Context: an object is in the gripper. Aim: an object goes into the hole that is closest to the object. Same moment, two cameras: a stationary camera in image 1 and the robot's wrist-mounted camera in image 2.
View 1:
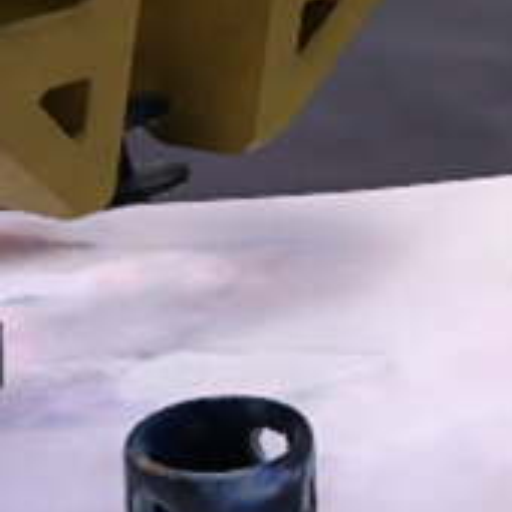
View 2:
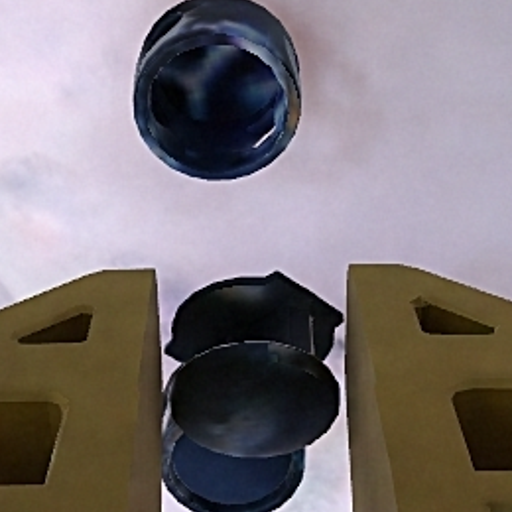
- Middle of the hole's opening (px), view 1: (219, 434)
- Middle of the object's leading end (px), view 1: (113, 194)
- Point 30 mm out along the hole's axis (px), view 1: (204, 121)
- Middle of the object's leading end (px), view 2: (252, 327)
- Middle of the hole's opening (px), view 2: (216, 109)
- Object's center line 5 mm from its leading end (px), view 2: (254, 381)
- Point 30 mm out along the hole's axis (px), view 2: (208, 303)
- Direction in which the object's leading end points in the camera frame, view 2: [0.01, -0.59, 0.81]
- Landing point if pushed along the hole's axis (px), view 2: (250, 185)
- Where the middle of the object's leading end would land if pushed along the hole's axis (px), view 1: (126, 419)
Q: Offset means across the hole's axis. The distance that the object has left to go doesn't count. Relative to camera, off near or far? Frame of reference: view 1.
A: Far
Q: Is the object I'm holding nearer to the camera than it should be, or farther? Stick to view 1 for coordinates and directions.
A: It's farther than it should be.
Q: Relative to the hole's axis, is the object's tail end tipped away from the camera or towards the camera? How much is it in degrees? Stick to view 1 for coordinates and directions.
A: Away, 12°
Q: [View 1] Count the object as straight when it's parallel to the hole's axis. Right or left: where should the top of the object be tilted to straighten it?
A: right
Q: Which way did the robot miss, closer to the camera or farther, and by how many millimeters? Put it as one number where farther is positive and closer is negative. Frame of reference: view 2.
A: +8.2 mm
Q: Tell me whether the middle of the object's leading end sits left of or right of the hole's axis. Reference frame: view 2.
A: Right
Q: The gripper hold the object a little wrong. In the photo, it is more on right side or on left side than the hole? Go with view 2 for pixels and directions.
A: Right side
